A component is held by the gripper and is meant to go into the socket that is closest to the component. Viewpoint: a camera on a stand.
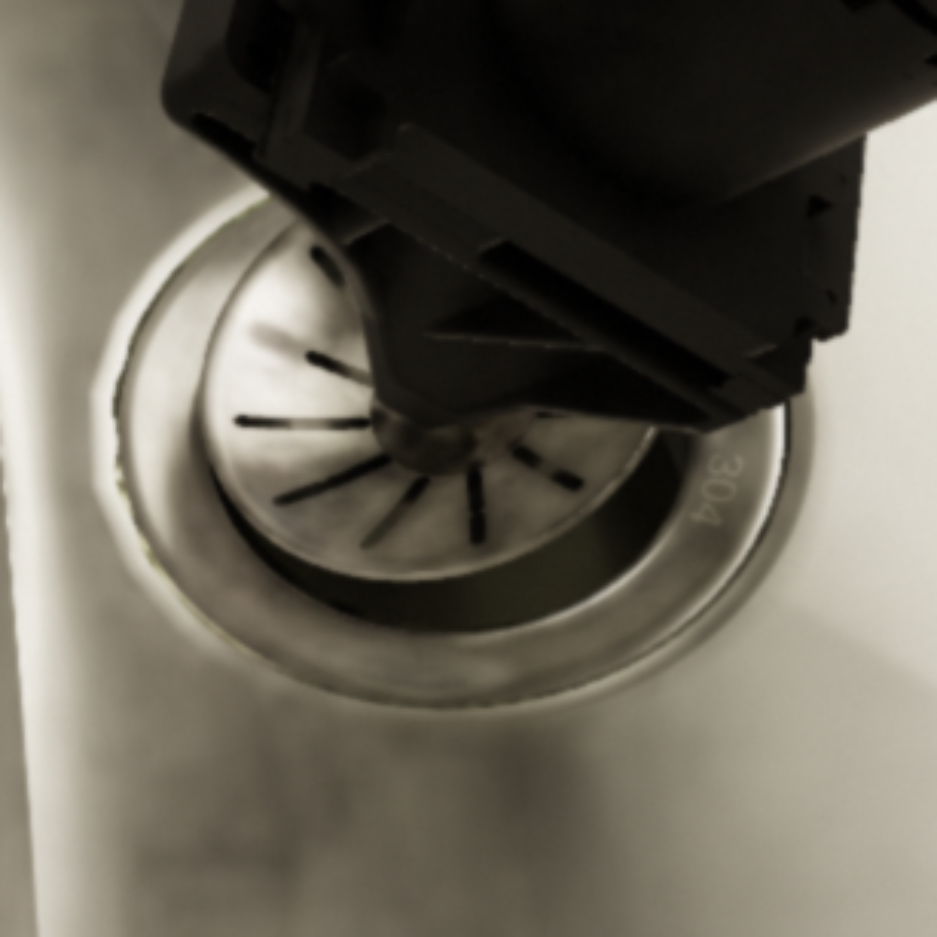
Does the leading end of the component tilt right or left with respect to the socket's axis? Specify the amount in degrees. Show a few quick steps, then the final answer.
Leading end at [457, 406]
10 mm back along its center line: [442, 374]
If it were straight, that would be at [455, 371]
The difference has a component of 13.2 px left
At about 5.95 px/mm, that's 13.2 / 5.95 = 2.2 mm
Its upper end leans asin(2.2 / 10) = 13° that way, so its leading end points right
Answer: right, 13 degrees

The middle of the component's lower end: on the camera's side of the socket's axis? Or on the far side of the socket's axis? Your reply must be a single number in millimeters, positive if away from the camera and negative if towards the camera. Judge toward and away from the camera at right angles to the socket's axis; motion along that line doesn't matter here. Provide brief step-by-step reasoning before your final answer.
Leading end at [457, 406], socket at [447, 404]
Gap along the axis ≈ 5.4 mm
Pushed straight in, it lands at [458, 424]
Its miss has a component of 20.9 px towards the camera
Scale that way ≈ 4.75 px/mm
Offset = 20.9 / 4.75 = 4.4 mm
Answer: -4.4
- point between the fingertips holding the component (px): [408, 368]
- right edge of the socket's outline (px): [798, 389]
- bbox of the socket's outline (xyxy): [106, 141, 800, 712]
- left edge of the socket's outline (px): [101, 418]
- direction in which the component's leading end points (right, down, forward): [0.30, 0.62, 0.73]
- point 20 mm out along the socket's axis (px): [443, 335]
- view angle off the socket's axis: 35 degrees
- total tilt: 13 degrees
